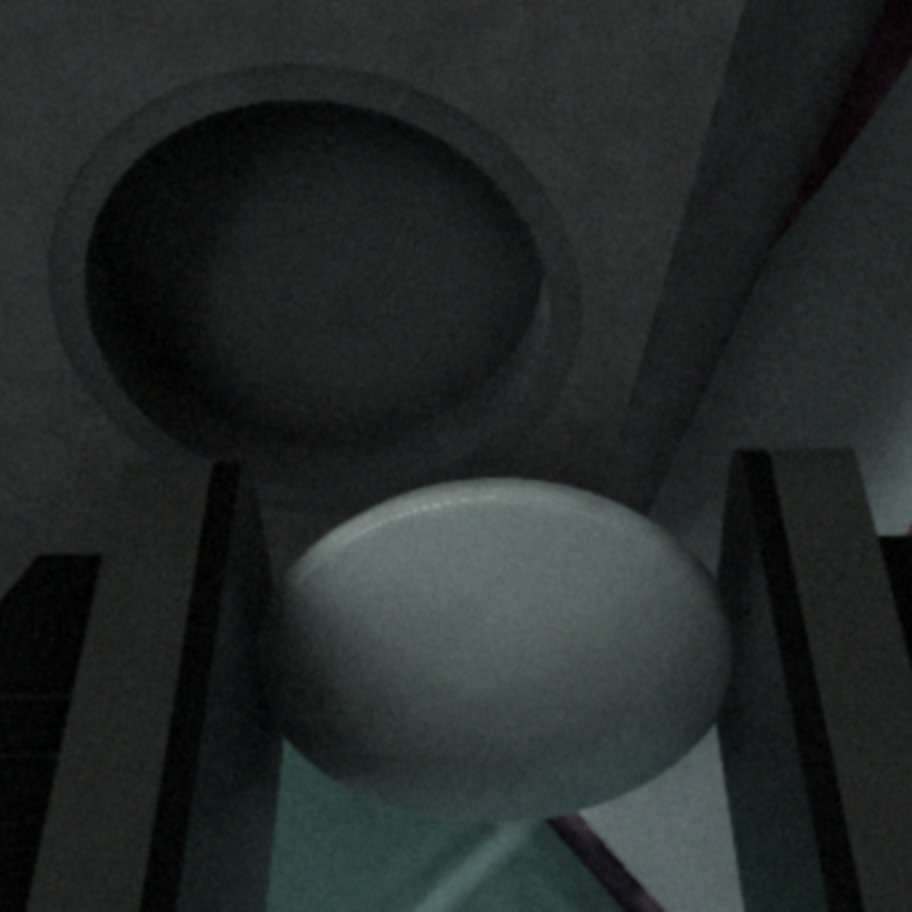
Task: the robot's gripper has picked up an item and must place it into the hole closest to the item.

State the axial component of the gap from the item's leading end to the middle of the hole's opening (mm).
17.0 mm

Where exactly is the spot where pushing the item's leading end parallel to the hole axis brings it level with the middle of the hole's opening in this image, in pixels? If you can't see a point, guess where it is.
[490, 424]

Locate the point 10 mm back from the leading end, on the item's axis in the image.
[500, 705]

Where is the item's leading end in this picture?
[496, 589]

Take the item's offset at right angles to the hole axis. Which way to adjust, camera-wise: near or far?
Near.

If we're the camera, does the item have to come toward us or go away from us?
toward us

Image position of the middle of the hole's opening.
[320, 314]

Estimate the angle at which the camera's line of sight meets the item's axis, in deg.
44°

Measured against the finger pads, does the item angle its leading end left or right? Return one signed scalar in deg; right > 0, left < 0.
0
